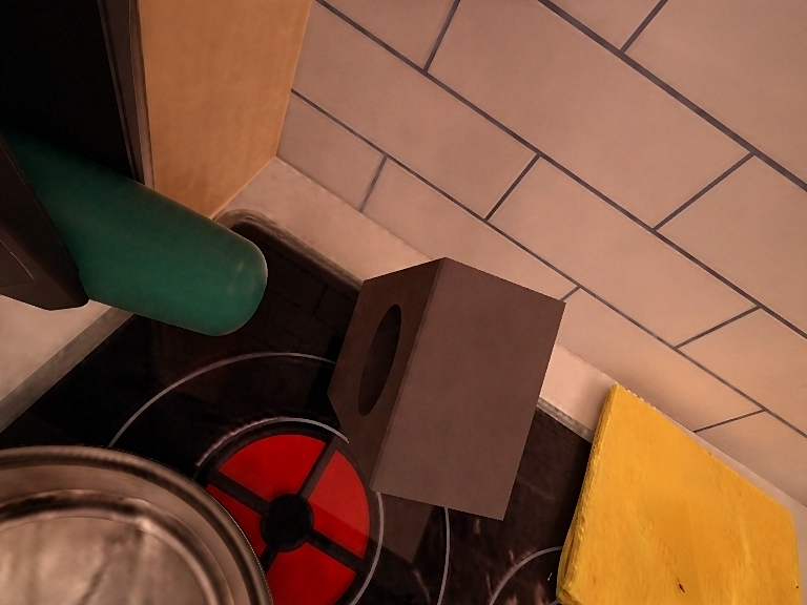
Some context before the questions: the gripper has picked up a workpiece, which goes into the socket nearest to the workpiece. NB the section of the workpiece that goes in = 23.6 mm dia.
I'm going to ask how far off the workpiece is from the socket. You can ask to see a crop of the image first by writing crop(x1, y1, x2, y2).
crop(0, 100, 460, 560)
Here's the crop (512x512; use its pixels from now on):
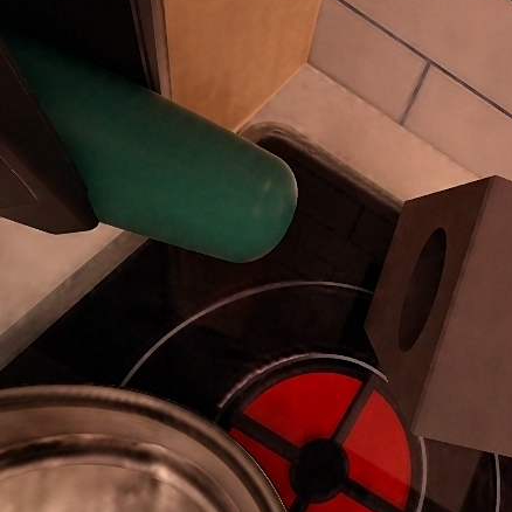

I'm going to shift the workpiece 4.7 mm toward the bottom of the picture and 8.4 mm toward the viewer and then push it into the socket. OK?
Not yet. Tilt the workpiece's rear end 4° toward the bottom of the picture and 7° away from the viewer, pivoting on its leading end. Then make that move, and slide it straight in.
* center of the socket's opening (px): [421, 288]
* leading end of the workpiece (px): [290, 222]
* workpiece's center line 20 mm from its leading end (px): [188, 182]
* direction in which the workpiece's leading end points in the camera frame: [0.86, 0.38, 0.34]
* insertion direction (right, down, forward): [0.92, 0.32, 0.24]
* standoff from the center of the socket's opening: 28.3 mm
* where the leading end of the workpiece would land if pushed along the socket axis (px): [419, 263]
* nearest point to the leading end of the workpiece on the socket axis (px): [280, 244]
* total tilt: 8°
